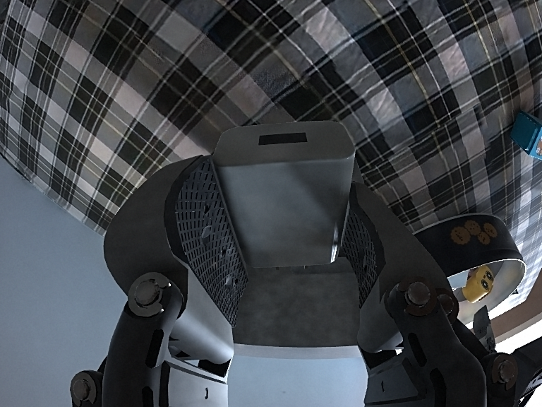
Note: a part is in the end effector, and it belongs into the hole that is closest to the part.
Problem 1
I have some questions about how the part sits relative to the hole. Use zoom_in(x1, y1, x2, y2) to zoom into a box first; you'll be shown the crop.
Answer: zoom_in(150, 130, 420, 400)
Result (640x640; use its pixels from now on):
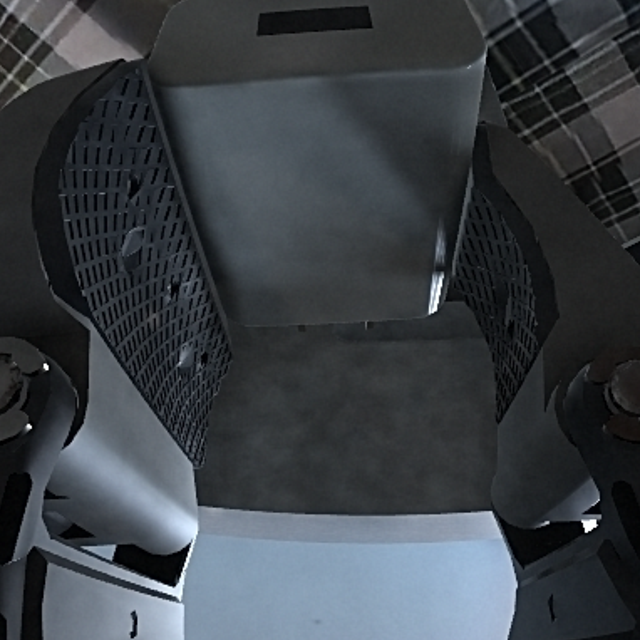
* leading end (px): [335, 320]
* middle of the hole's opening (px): [417, 295]
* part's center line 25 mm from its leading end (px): [330, 238]
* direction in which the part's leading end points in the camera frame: [0.10, 0.71, 0.69]
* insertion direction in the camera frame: [0.11, 0.74, 0.67]
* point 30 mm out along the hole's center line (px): [426, 195]
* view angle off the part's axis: 31 deg
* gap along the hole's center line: 8.2 mm
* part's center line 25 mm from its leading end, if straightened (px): [328, 234]
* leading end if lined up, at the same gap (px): [420, 272]
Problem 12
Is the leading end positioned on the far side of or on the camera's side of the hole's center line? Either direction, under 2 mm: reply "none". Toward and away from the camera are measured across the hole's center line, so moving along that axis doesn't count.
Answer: camera's side
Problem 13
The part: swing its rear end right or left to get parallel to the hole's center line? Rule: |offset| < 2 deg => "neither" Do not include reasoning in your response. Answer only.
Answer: neither
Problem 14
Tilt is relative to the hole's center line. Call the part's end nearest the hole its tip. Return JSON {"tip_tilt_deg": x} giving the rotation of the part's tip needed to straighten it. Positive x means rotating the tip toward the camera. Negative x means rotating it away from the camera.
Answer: {"tip_tilt_deg": 2}
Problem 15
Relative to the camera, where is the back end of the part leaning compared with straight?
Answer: Toward the camera
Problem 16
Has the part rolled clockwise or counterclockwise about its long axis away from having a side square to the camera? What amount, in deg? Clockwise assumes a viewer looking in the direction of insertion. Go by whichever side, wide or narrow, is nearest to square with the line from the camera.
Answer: 1 deg clockwise
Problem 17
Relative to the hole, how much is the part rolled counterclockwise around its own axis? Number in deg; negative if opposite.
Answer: +4
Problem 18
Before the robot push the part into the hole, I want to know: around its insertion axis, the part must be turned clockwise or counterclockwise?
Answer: Clockwise
